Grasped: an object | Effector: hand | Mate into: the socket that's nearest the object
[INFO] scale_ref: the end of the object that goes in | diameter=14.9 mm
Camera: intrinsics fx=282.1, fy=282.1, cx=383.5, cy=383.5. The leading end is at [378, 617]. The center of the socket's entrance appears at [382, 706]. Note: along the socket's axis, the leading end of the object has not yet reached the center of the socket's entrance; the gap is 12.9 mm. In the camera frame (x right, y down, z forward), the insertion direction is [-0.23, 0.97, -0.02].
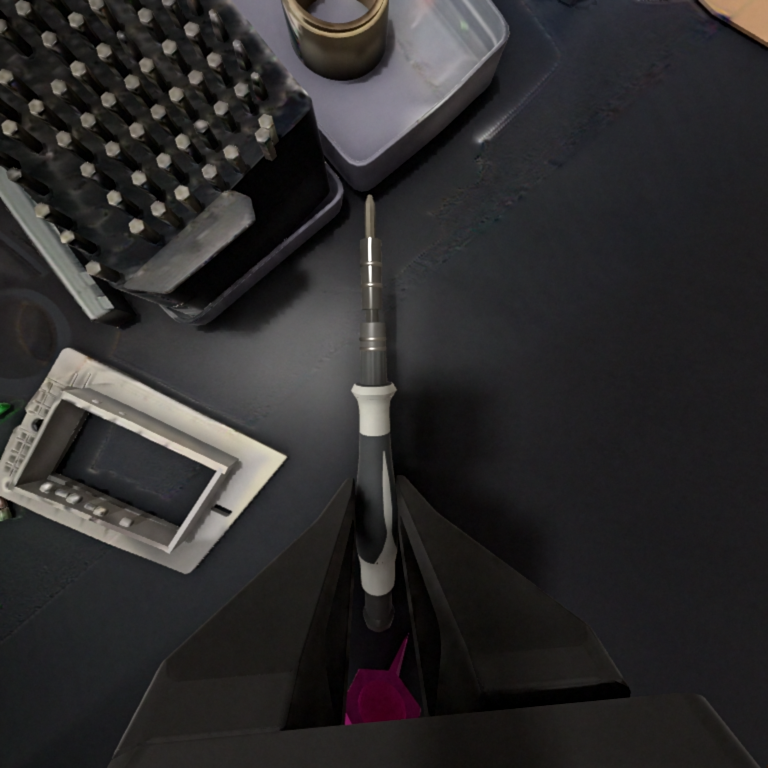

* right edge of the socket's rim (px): [405, 717]
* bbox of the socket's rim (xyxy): [358, 680, 405, 736]
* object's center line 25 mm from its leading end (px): [377, 567]
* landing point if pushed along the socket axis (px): [372, 647]

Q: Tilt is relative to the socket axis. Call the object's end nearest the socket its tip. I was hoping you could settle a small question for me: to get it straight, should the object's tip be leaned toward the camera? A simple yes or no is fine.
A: Yes

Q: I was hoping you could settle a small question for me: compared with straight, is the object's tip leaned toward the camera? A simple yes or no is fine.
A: No

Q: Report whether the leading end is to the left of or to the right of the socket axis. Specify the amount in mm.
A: 9 mm left

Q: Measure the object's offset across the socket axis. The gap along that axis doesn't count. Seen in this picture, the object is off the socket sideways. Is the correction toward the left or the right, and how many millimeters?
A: Toward the right, 9 mm

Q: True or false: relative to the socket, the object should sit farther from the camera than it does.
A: False

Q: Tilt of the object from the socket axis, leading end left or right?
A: right
